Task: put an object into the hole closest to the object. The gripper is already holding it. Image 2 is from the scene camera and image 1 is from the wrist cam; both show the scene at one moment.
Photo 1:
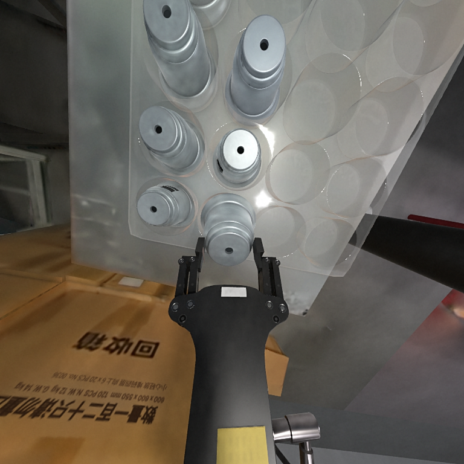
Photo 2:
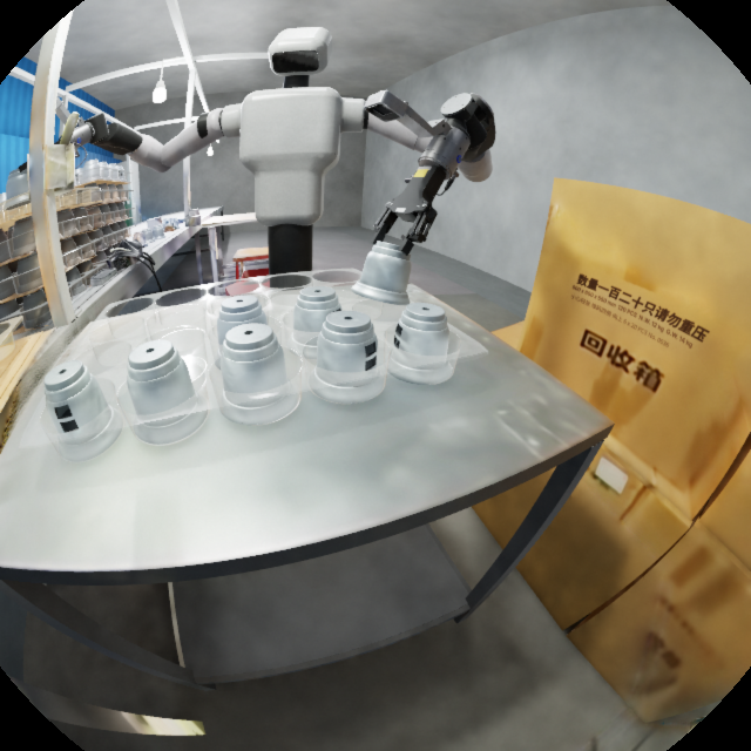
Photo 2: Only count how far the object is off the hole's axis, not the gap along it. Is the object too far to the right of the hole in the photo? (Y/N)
N
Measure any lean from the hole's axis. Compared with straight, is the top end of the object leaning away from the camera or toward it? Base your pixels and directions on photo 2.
Away
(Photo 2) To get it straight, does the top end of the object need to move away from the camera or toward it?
Toward
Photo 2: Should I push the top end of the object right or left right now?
Left
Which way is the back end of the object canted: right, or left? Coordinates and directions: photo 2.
It's canted right.
